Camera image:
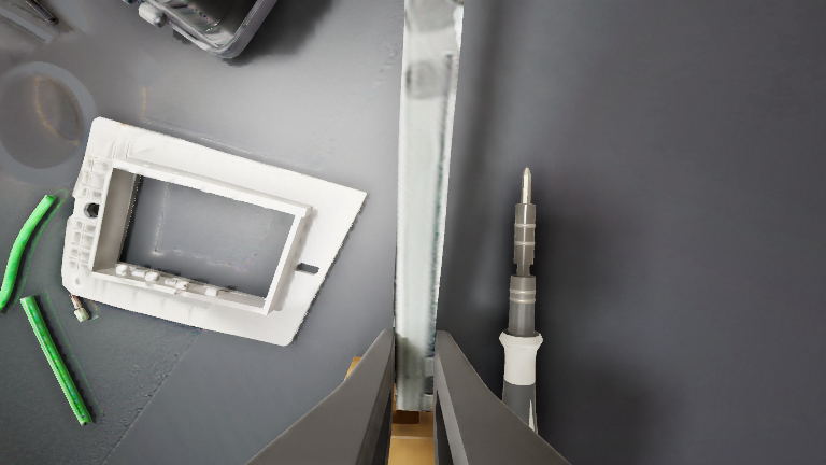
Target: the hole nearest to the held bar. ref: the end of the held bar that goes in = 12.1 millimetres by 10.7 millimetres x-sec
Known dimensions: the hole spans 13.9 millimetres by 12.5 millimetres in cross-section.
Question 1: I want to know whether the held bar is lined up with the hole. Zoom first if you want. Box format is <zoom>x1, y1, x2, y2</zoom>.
<zoom>280, 235, 510, 465</zoom>
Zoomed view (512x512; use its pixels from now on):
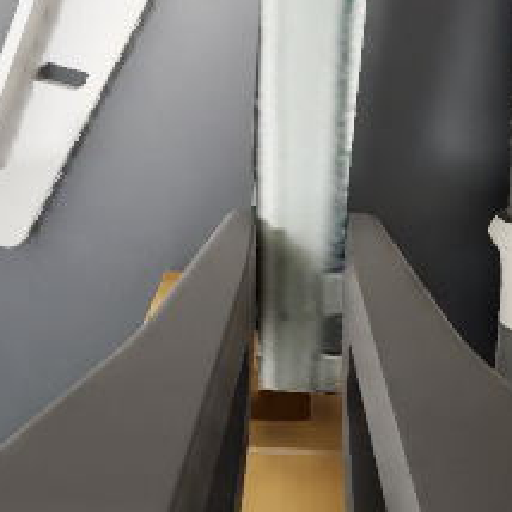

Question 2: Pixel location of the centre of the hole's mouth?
(264, 394)

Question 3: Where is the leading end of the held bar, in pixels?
(299, 362)

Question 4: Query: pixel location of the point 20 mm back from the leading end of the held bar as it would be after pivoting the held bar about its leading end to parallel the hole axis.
(305, 210)

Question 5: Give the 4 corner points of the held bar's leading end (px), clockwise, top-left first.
(263, 327), (340, 331), (339, 400), (255, 395)

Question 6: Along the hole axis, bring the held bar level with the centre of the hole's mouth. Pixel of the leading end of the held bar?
(298, 404)

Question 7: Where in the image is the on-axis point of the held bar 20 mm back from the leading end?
(304, 234)

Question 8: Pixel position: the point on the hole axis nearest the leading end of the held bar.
(265, 352)

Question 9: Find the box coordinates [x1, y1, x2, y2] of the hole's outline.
[211, 368, 311, 422]

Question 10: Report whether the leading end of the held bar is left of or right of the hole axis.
Right

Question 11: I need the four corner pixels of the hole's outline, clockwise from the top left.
(221, 368), (311, 371), (311, 422), (211, 418)

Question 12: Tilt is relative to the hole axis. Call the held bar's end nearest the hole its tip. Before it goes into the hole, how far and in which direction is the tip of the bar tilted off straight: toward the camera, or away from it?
19° away from the camera

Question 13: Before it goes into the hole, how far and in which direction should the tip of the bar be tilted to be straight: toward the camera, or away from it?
19° toward the camera
